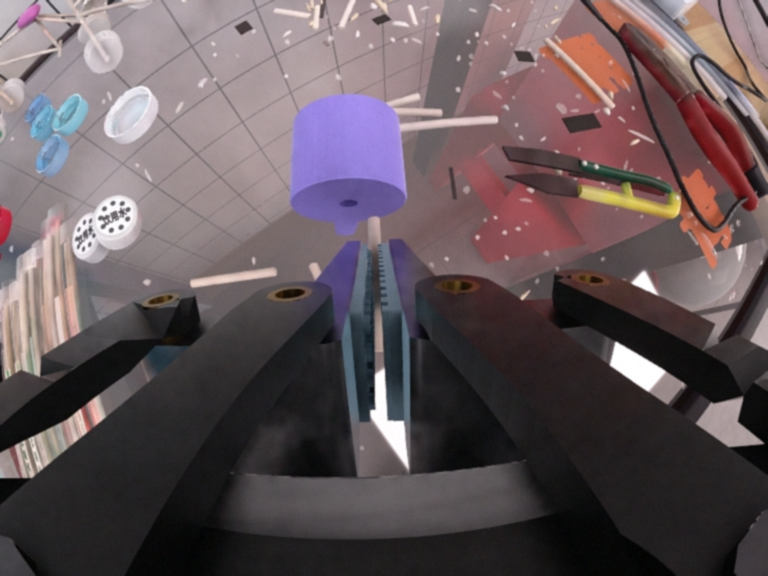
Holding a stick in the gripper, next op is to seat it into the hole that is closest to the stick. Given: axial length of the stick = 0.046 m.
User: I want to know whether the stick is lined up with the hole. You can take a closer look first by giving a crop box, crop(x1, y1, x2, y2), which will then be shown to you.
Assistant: crop(280, 160, 450, 330)
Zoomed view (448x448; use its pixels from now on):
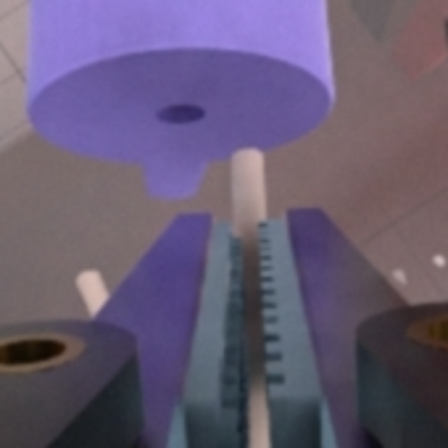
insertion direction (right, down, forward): [-0.06, -0.99, 0.14]
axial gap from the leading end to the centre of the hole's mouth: 7 mm
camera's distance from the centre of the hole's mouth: 13.0 cm
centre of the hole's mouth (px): [180, 114]
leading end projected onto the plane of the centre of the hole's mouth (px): [244, 101]
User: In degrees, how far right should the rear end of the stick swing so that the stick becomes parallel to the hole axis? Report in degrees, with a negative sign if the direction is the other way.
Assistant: 1
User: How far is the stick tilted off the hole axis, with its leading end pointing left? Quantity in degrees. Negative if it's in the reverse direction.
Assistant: -1
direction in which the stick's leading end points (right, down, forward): [-0.05, -0.99, 0.16]
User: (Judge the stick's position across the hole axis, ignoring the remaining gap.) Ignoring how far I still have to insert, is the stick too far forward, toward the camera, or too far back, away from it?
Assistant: It's too far forward.
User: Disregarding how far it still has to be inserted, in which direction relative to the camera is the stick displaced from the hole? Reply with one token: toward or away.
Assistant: toward
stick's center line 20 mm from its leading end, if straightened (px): [256, 299]
